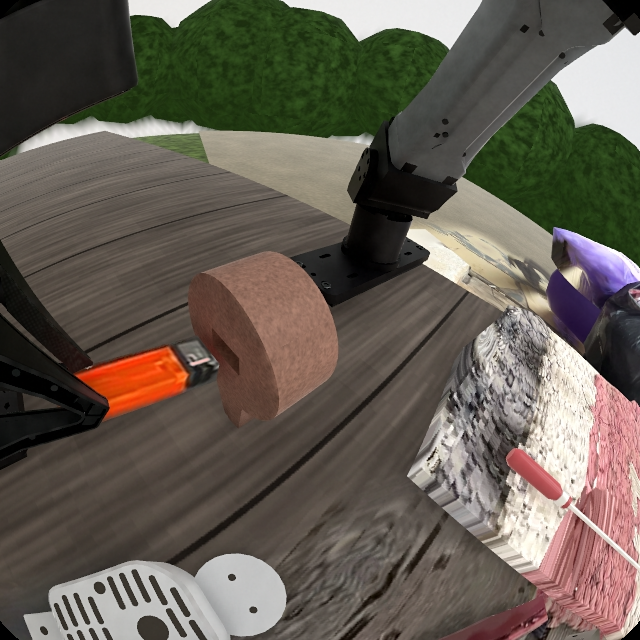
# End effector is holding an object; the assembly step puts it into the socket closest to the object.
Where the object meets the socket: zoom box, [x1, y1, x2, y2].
[60, 270, 280, 490]
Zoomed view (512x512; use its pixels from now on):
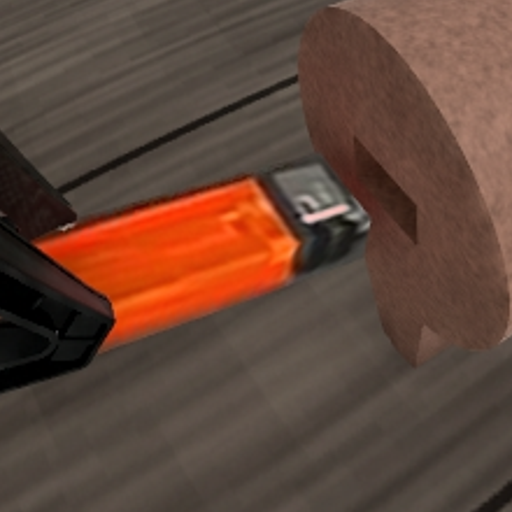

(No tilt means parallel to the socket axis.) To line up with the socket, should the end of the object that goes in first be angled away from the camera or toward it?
toward

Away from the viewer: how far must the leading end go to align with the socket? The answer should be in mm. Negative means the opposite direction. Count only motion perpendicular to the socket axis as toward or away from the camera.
-15.9

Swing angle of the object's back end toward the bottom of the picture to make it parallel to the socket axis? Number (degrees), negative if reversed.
8.5

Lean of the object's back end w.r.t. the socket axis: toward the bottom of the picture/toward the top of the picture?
Up
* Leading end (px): (340, 204)
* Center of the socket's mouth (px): (384, 190)
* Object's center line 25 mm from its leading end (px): (237, 237)
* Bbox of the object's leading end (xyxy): [314, 152, 371, 257]
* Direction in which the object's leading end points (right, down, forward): [0.63, -0.20, 0.75]
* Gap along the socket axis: 5.0 mm
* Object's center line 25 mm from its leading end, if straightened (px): (240, 256)
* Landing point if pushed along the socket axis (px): (359, 194)
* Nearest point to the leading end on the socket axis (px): (363, 200)
